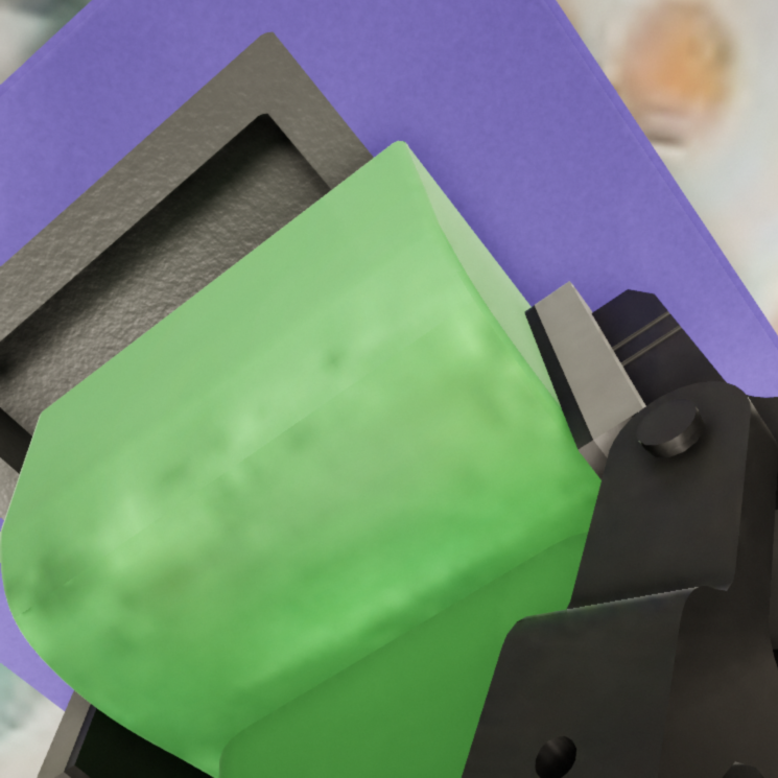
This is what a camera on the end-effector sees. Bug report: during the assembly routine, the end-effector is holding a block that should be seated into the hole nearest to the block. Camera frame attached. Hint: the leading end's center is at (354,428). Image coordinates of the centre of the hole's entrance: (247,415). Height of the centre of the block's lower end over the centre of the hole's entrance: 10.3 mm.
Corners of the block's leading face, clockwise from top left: (36,414), (401,135), (634,440), (322,631)
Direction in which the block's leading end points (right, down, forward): [-0.13, -0.56, 0.82]
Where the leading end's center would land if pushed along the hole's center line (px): (349,401)
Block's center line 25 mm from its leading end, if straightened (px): (370,512)
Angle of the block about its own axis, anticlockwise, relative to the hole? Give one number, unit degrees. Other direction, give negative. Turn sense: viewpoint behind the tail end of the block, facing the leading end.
-0.9
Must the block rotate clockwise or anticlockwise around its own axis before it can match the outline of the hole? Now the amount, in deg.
0.9° anticlockwise
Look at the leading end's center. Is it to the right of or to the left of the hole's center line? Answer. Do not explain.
Right
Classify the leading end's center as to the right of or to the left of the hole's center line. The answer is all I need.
Right
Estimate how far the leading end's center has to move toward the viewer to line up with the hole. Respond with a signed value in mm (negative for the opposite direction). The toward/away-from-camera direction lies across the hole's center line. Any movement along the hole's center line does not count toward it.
-1.4
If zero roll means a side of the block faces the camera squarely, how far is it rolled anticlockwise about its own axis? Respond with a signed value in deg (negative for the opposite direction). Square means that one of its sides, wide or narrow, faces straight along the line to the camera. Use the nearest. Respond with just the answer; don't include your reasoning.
+31.2
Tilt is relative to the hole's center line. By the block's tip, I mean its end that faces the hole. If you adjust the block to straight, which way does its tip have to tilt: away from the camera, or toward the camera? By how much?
Away from the camera, 13.7 degrees
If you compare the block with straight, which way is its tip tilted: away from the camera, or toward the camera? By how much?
Toward the camera, 13.7 degrees
